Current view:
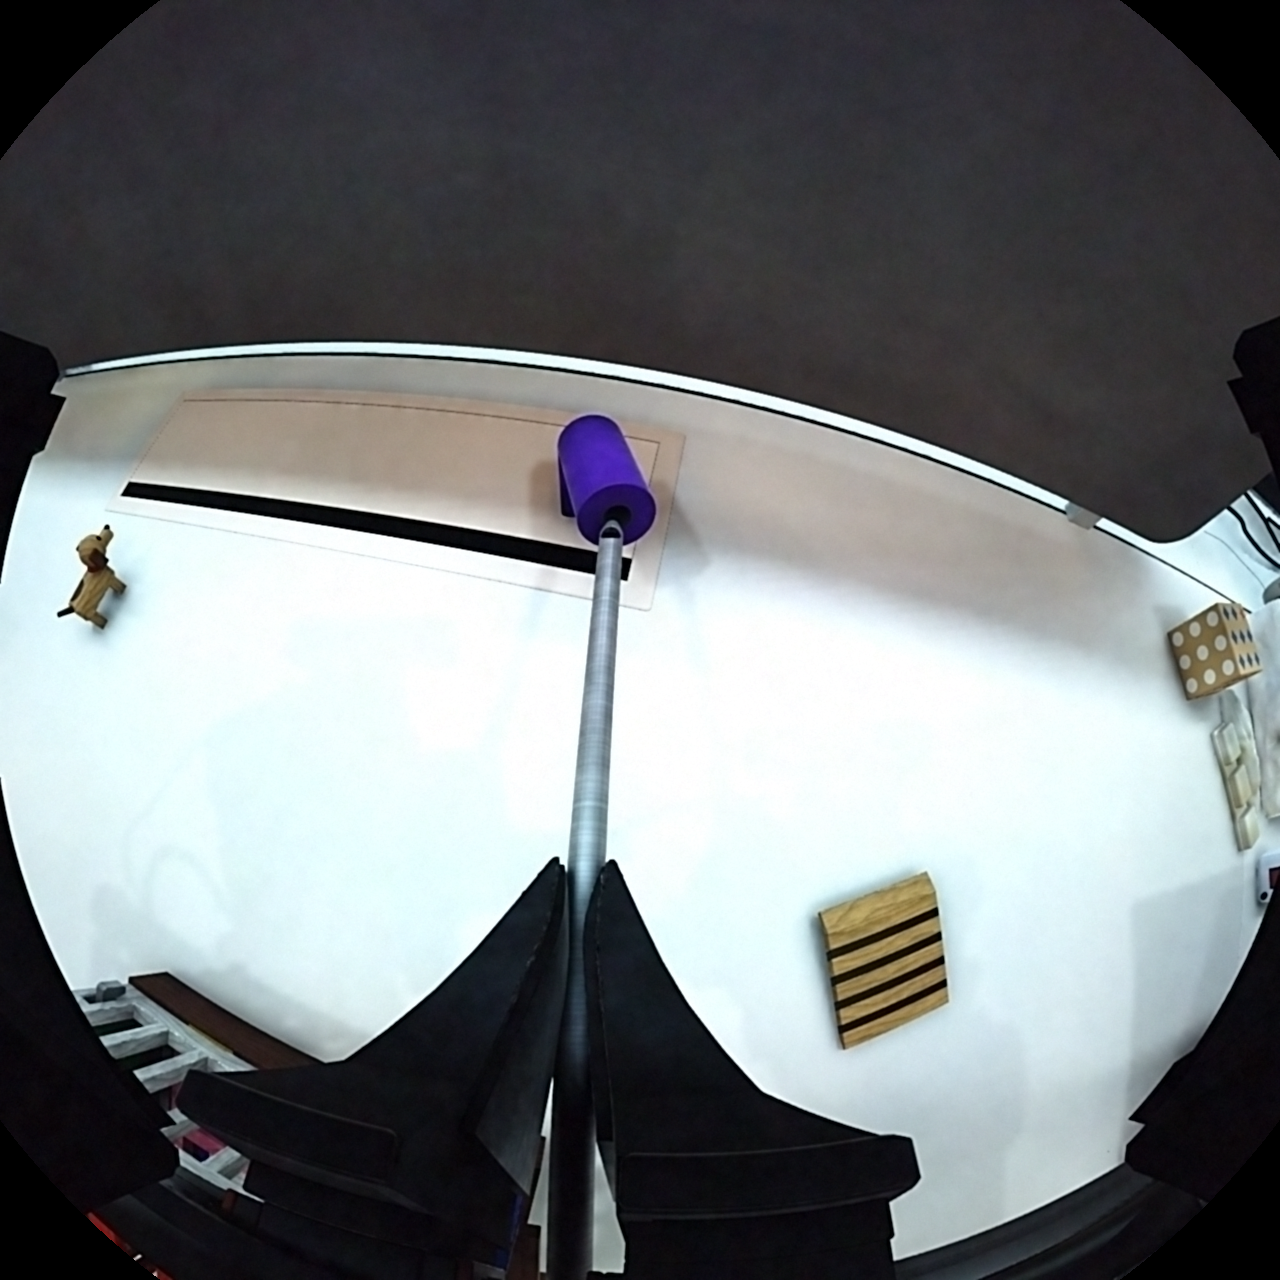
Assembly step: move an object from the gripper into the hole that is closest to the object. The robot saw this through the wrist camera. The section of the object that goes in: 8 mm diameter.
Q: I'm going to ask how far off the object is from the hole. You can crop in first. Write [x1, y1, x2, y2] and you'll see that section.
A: [550, 460, 660, 570]
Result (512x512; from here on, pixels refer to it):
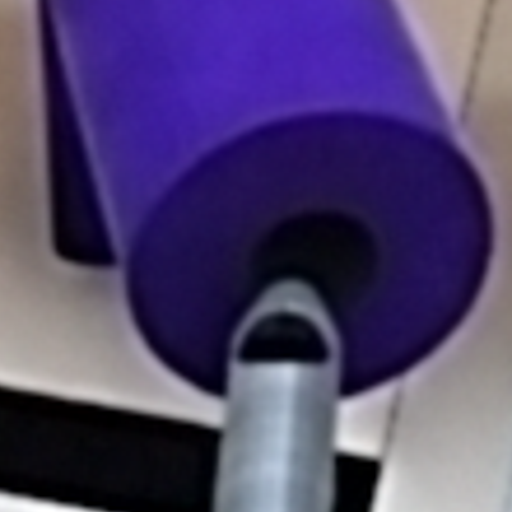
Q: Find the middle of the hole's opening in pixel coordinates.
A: (313, 265)
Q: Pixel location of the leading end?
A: (291, 302)
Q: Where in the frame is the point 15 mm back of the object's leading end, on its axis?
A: (280, 423)
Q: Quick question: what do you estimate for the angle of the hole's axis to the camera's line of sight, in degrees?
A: 38.6
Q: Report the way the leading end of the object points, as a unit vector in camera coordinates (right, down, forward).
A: [0.01, -0.72, 0.69]
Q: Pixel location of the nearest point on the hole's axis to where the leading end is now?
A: (335, 325)
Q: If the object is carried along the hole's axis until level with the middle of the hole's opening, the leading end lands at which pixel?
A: (270, 243)
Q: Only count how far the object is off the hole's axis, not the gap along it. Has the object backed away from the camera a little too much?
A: No
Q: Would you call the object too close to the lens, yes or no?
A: Yes
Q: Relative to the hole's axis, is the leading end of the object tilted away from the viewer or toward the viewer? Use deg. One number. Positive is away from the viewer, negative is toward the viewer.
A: +7.2
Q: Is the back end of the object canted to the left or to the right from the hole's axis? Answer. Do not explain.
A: Left
